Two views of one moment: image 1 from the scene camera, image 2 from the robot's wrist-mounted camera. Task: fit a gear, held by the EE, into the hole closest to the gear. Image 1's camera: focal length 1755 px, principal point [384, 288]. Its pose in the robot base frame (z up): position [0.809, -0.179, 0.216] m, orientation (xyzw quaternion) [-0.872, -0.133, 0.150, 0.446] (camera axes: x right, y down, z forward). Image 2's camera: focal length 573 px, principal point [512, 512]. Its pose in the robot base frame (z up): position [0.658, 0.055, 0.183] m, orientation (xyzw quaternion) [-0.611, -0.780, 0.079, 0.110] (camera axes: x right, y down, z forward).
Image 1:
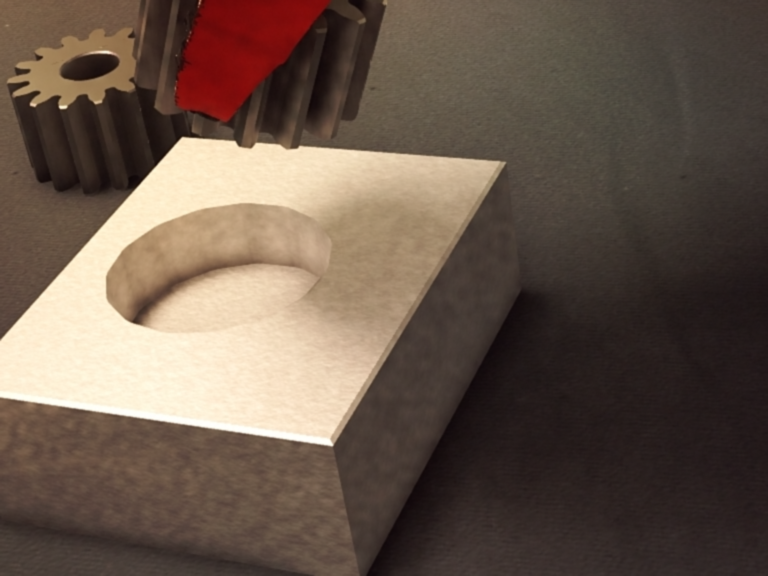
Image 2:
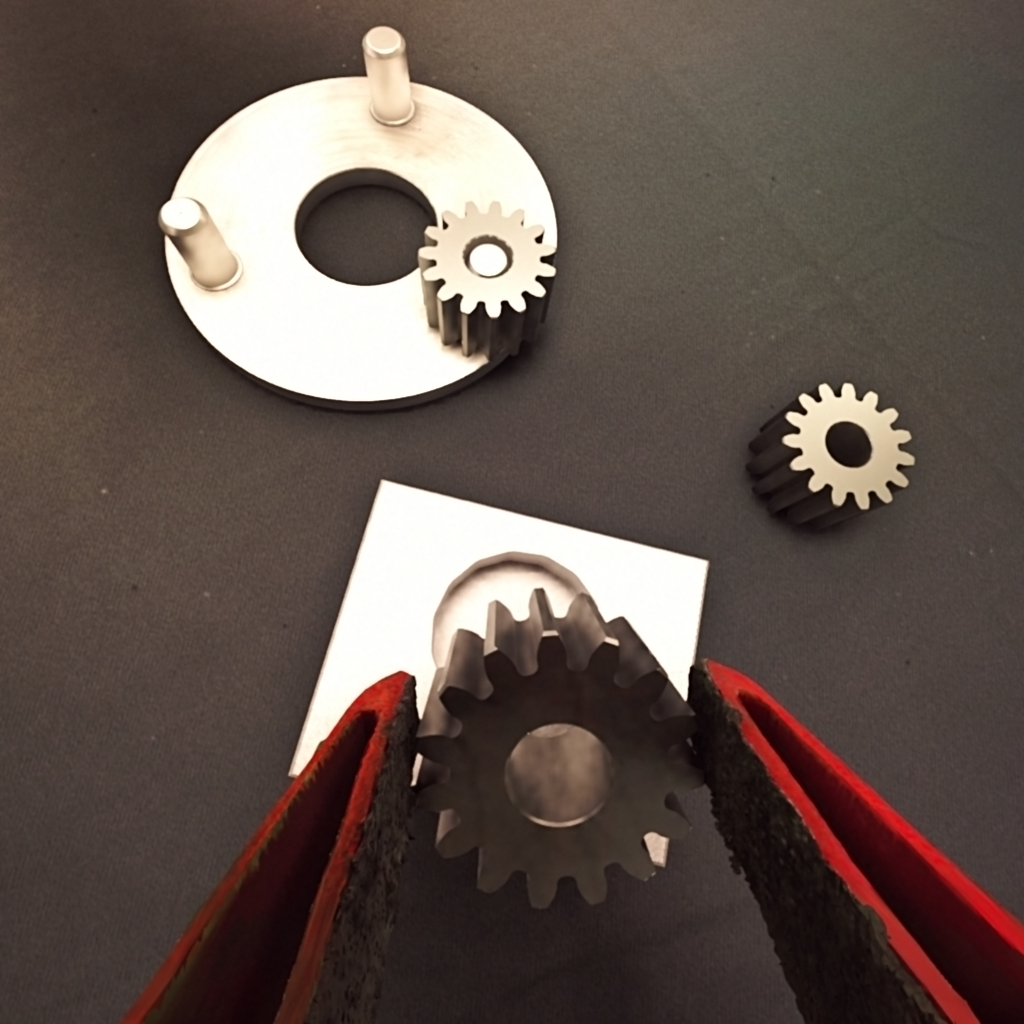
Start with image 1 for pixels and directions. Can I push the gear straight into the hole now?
No. Swing the gear's back end 19 degrees left and 10 degrees away from the camera, pivoting on its leading end. Shift the gear 13 mm left and 3 mm away from the camera. Then guide it straight in.
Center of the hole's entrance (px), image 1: [218, 264]
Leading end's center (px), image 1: [246, 80]
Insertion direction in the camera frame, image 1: [0.14, 0.82, 0.56]
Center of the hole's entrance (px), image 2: [518, 636]
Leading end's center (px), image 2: [545, 697]
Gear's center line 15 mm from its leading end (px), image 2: [553, 738]
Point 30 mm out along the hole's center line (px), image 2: [530, 629]
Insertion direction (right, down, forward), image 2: [-0.07, 0.26, 0.96]
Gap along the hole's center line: 39 mm
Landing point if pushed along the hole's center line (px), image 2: [525, 689]
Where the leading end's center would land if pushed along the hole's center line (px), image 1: [284, 257]
